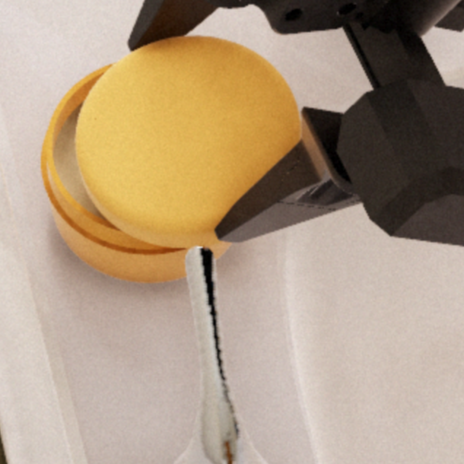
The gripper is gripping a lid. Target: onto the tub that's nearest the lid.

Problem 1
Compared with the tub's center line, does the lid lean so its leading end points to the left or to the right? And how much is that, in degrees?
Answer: right, 7°
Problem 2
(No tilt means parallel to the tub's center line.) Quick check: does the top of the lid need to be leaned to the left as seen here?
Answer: No.
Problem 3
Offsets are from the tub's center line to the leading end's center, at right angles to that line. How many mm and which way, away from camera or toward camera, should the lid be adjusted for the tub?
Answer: 5.9 mm away from the camera.
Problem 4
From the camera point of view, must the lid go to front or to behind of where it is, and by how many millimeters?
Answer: To behind, 5.9 mm
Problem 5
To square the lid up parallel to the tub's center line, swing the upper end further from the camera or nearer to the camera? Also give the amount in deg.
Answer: further, 1°
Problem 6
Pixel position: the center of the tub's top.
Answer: [148, 144]
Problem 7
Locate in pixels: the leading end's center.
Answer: [191, 148]
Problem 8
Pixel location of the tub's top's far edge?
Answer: [148, 56]
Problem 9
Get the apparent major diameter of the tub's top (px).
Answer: 208 px
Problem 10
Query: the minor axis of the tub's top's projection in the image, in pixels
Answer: 177 px
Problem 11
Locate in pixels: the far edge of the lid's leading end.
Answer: [189, 51]
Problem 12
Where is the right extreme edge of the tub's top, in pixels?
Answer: [252, 143]
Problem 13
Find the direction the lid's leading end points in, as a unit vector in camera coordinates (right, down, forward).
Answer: [0.13, 0.48, 0.87]
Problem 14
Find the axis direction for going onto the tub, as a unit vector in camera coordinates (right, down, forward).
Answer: [0.01, 0.50, 0.86]
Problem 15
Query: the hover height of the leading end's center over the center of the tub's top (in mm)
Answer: 7.1 mm
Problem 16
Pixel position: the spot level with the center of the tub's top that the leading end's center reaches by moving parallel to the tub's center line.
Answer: [191, 159]
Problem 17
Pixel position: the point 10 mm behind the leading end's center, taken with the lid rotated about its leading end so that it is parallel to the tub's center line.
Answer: [191, 132]
